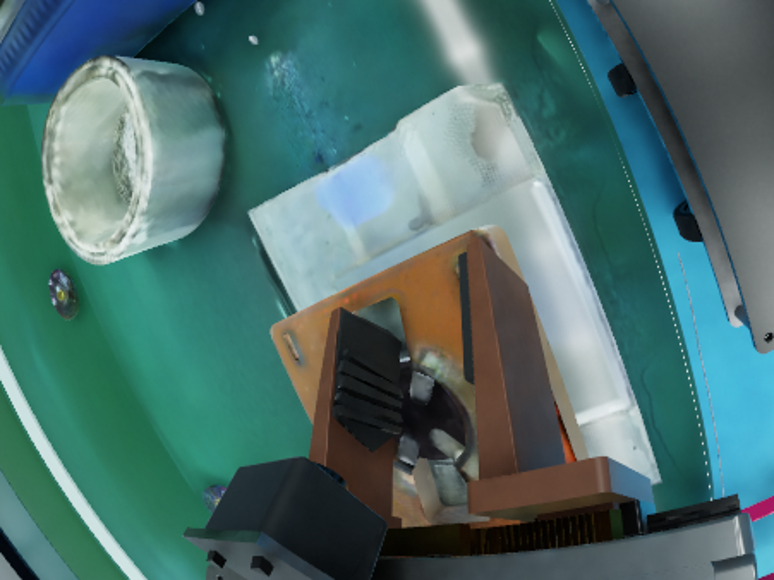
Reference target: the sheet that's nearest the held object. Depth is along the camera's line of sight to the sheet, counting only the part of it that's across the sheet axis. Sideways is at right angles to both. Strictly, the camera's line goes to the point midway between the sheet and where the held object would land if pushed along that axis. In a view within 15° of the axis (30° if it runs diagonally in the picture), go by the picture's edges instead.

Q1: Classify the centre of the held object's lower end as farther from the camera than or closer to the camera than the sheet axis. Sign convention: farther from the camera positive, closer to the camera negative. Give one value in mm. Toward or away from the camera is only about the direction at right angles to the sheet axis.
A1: -0.2
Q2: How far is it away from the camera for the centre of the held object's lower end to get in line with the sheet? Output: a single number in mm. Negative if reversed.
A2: 0.2
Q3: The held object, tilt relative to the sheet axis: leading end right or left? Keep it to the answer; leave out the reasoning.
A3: right
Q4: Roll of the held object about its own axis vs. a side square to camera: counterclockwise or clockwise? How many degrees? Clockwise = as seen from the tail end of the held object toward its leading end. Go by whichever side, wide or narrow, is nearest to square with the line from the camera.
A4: 26 deg clockwise
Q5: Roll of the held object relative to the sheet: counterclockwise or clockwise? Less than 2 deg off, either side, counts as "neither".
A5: neither
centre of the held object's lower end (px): (432, 408)
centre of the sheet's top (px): (458, 357)
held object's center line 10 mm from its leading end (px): (419, 420)
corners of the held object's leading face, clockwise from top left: (286, 316), (500, 220), (605, 507), (388, 525)
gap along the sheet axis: 48.3 mm
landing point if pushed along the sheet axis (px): (455, 356)
